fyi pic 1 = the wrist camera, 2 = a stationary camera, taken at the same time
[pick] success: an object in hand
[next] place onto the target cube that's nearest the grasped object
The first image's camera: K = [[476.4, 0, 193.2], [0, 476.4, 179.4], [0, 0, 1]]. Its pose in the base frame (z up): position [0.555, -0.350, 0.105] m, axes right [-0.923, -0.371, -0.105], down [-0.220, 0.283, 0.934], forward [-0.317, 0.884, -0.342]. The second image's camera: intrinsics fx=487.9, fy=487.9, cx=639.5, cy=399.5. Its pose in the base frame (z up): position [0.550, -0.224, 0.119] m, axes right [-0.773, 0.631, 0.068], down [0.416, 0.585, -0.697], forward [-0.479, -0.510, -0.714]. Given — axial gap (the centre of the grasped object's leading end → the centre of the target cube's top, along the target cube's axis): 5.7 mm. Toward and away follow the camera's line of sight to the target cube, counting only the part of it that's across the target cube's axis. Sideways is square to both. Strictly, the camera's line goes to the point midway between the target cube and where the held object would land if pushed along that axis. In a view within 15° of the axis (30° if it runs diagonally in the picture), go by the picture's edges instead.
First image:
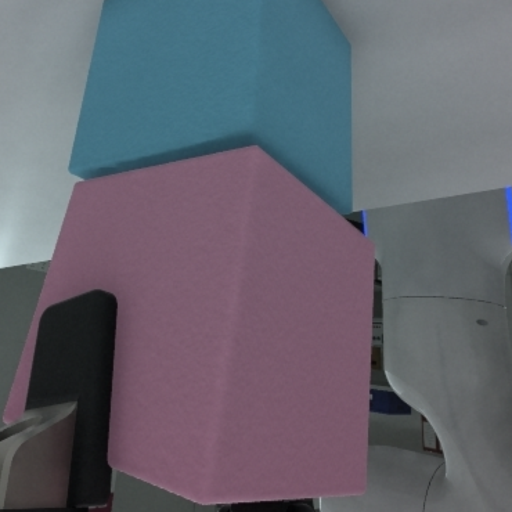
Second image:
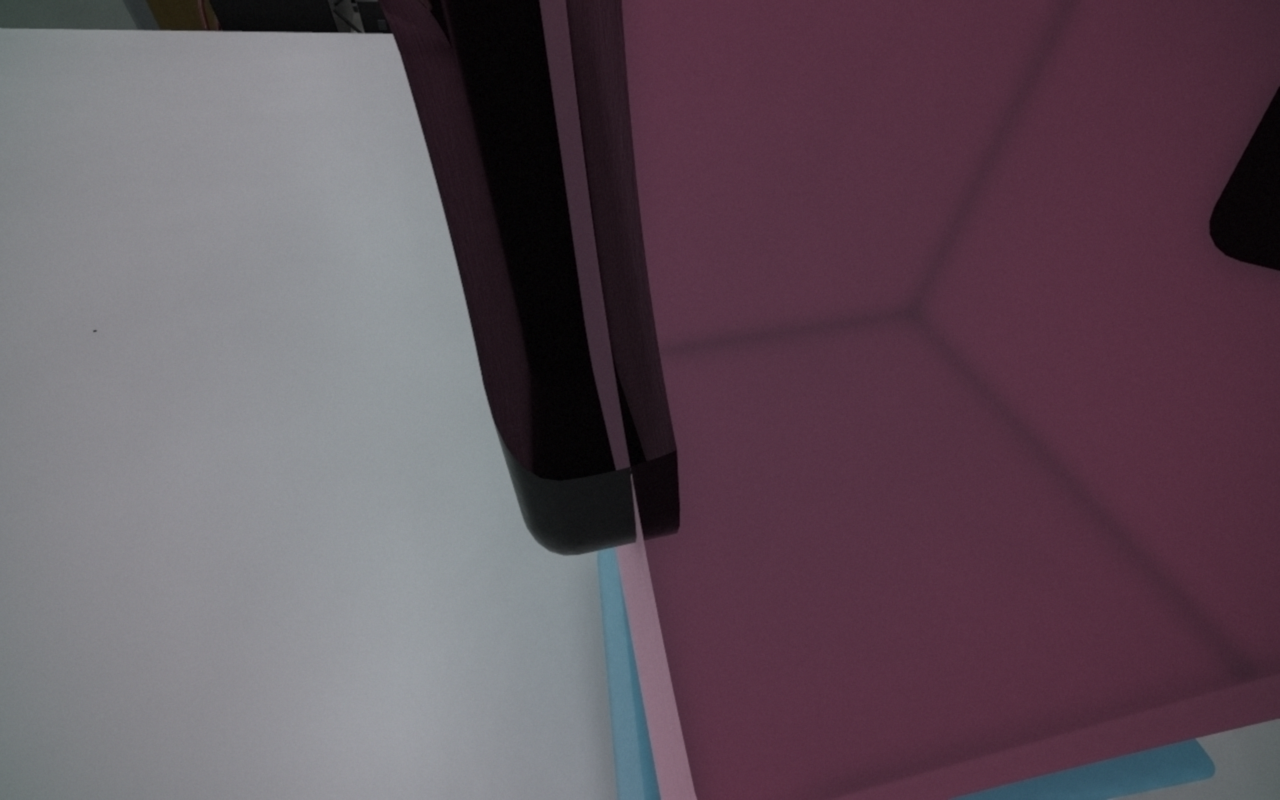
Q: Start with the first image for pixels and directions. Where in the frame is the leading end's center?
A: [225, 211]

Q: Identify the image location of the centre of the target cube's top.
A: [213, 194]

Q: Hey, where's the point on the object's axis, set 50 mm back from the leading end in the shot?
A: [192, 408]

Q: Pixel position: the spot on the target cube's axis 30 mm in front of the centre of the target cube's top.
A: [203, 301]

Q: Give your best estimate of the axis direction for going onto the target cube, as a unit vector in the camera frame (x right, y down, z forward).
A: [0.10, -0.93, 0.34]

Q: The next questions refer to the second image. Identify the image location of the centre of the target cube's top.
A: [838, 536]

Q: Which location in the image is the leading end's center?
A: [834, 482]

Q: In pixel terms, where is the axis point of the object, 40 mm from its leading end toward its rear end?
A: [989, 185]

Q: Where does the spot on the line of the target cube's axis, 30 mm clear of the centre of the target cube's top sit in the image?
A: [955, 373]

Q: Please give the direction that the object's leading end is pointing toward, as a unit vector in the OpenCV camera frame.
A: [0.02, 0.67, 0.75]

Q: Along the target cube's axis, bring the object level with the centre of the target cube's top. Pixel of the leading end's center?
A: [820, 505]

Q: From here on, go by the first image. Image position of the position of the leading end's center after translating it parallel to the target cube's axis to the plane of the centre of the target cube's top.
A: [227, 192]

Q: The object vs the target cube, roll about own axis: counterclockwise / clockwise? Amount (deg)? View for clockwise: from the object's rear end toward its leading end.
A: Counterclockwise, 4°

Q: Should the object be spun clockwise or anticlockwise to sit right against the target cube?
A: clockwise

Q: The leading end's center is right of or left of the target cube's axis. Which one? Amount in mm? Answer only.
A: Right, 3.7 mm

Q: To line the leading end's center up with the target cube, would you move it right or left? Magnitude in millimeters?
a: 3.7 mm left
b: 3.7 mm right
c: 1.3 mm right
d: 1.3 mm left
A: a

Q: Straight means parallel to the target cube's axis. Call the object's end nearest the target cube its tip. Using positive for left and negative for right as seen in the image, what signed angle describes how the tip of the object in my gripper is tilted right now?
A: -4°

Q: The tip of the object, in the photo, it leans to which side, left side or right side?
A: right

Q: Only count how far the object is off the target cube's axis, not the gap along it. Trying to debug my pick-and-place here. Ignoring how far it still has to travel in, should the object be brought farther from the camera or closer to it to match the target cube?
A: Farther

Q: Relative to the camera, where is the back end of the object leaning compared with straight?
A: Toward the camera

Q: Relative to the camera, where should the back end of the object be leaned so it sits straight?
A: Away from the camera

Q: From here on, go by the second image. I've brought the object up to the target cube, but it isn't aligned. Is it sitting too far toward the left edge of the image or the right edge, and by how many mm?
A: The left edge, 4.0 mm

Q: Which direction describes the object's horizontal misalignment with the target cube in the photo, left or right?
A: Left

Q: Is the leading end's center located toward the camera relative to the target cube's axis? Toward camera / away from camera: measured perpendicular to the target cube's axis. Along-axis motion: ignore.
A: No

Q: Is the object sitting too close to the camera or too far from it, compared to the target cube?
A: Too far

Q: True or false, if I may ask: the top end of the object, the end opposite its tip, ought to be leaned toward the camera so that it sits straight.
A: False

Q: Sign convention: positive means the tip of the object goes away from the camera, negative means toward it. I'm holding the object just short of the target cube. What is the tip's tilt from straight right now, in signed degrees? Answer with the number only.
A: 5

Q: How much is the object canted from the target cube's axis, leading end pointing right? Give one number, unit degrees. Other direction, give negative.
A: 2

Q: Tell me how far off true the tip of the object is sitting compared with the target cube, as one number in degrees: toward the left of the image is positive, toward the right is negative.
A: -2°
